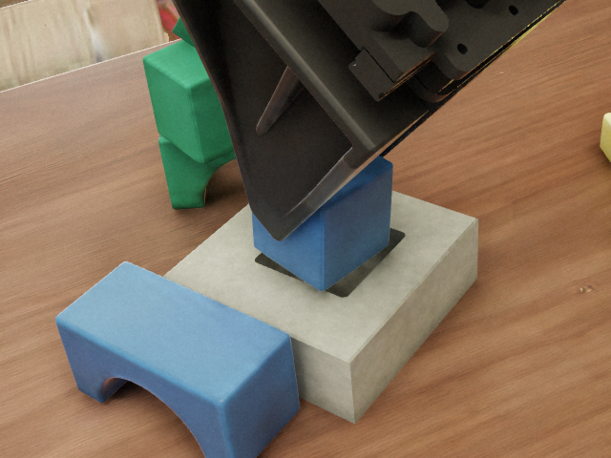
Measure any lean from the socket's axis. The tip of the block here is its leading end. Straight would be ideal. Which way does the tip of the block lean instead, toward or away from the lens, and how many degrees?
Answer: Away from the lens, 2°

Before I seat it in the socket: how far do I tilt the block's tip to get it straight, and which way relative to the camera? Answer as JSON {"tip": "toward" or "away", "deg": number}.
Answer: {"tip": "toward", "deg": 2}

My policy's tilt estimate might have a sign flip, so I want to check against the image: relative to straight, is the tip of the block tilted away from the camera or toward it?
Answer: The tip is tilted away from the camera.

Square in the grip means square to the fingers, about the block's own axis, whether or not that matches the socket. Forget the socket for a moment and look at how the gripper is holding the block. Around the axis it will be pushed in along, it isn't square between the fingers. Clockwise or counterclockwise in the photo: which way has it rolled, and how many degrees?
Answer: clockwise, 6 degrees

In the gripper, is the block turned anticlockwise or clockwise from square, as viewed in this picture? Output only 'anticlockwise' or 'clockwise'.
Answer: clockwise

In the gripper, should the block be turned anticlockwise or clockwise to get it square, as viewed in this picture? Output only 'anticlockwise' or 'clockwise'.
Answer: anticlockwise

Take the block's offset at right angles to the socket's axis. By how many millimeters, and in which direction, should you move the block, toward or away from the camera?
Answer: 3 mm away from the camera

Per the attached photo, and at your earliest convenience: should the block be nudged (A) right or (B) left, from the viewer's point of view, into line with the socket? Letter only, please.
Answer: A

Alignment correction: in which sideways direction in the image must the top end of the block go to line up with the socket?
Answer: Left

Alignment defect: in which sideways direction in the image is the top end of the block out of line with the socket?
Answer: Right

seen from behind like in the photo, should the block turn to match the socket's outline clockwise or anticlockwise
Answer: anticlockwise
